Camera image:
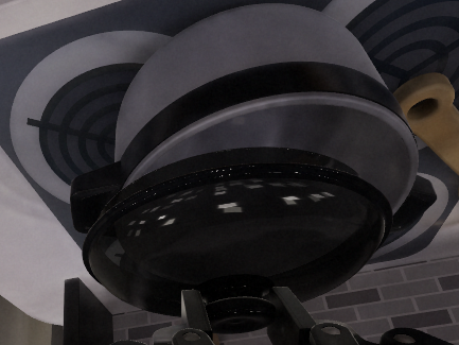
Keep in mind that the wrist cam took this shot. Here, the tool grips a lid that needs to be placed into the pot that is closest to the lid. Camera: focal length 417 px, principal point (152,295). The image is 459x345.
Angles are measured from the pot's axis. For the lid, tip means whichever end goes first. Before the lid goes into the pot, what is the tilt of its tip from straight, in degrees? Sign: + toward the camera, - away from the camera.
+4°
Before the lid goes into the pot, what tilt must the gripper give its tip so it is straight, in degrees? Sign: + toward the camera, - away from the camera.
-4°
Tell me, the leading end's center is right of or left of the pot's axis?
Left
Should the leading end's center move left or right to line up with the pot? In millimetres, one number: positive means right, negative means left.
+14.0
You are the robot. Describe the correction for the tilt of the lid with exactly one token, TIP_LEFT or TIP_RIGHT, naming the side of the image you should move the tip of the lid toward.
TIP_LEFT
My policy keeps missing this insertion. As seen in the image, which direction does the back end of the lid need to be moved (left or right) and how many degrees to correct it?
Right, 4 degrees
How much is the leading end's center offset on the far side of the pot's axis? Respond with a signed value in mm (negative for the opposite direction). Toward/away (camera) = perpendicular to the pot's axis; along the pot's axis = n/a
-6.3
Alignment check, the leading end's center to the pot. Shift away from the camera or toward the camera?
Away
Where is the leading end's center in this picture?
(226,235)
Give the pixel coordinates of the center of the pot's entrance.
(257,220)
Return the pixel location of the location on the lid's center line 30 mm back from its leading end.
(234,302)
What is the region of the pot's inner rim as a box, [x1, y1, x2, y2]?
[122, 105, 410, 283]
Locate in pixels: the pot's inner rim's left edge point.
(130,250)
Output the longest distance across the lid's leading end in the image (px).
277 px
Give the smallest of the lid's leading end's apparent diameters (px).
133 px
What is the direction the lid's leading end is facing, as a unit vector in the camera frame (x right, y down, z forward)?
[-0.04, -0.93, 0.35]
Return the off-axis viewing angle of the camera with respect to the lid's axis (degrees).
62 degrees
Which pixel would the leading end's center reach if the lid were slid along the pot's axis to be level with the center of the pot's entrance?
(223,220)
